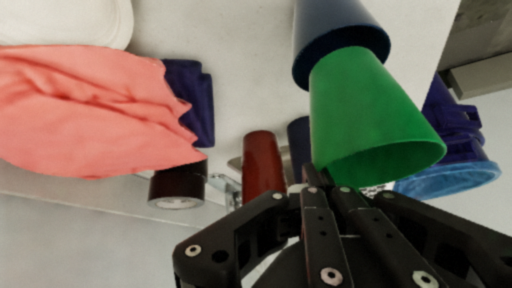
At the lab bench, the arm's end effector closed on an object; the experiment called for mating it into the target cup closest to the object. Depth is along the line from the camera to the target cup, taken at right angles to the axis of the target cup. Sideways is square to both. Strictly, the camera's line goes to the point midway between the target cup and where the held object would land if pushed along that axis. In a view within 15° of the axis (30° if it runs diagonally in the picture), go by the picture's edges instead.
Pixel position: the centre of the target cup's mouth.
[339, 64]
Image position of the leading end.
[341, 72]
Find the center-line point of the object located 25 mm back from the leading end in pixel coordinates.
[349, 97]
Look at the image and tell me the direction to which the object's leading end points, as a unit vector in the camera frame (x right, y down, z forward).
[-0.10, -0.88, 0.47]
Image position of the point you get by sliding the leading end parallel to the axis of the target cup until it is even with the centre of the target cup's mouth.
[337, 59]
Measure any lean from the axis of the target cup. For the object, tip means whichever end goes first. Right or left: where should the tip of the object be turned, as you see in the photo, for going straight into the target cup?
right
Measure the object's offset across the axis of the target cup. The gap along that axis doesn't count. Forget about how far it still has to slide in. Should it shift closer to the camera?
No
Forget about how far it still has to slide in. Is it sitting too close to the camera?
Yes
